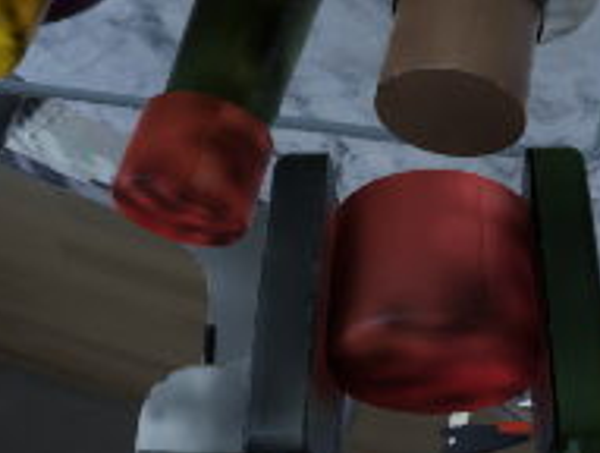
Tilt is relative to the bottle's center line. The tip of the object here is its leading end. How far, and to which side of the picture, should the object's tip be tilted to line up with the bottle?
8° to the right
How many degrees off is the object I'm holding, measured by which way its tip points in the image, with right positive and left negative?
-8°
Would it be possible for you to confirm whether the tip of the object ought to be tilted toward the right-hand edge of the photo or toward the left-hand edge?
It ought to be tilted toward the right-hand edge.
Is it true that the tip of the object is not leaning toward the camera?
Yes
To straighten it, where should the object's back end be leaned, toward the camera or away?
It should be leaned away from the camera.
